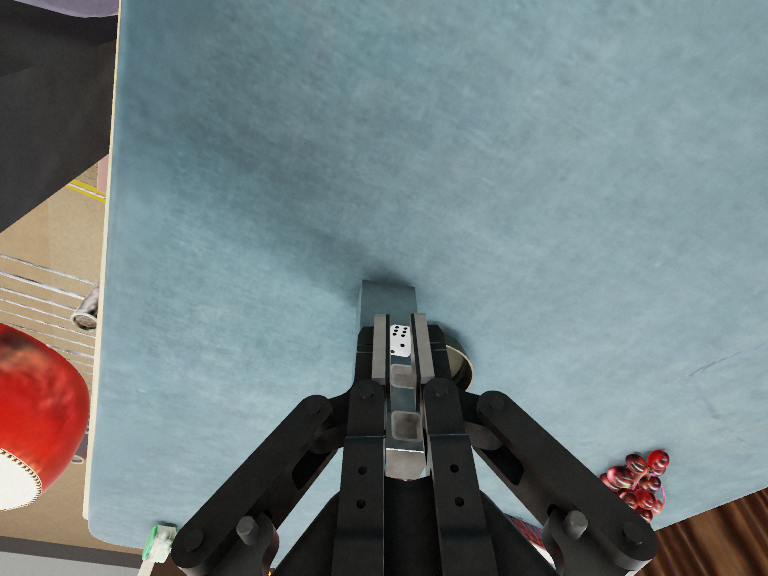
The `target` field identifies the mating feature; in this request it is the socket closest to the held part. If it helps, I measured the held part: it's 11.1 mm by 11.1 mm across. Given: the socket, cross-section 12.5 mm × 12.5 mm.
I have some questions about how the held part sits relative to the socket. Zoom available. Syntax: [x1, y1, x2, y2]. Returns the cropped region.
[350, 320, 450, 420]
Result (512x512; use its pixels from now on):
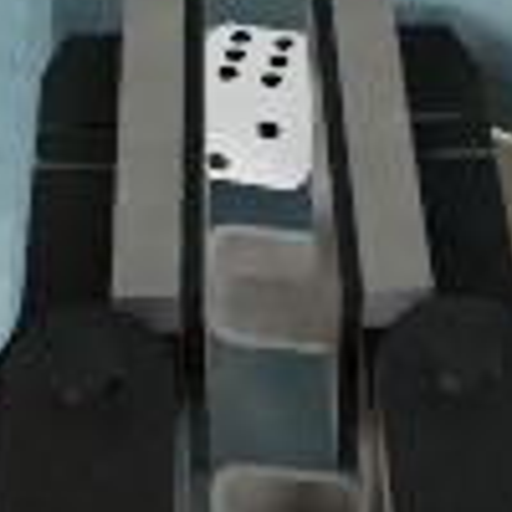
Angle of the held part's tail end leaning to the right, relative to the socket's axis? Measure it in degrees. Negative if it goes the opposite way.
-14
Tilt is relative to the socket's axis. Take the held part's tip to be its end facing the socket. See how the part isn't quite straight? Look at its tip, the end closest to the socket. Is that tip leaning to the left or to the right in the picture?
Right
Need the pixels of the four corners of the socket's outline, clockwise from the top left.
x=215, y=230, x=335, y=244, x=343, y=346, x=218, y=333
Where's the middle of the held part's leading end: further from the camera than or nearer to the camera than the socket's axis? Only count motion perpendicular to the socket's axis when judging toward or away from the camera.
nearer
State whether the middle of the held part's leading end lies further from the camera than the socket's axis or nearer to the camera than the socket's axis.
nearer
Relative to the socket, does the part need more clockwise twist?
No.
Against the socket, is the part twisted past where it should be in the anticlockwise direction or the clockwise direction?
clockwise
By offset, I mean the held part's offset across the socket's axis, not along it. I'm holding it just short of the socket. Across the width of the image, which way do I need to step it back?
To the right.
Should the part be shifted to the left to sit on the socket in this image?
No
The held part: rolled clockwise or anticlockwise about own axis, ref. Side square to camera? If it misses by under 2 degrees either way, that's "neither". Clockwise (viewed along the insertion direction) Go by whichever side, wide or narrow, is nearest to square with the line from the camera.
clockwise
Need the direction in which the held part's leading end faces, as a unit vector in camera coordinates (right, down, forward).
[0.03, 0.83, 0.55]
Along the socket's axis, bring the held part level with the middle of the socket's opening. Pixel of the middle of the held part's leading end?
x=209, y=298
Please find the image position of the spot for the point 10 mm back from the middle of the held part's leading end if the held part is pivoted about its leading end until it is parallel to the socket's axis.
x=282, y=77
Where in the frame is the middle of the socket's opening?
x=278, y=287
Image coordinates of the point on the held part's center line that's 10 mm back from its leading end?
x=256, y=67
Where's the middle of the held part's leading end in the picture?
x=258, y=151
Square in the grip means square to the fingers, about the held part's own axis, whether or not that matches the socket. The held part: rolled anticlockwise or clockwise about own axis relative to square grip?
clockwise
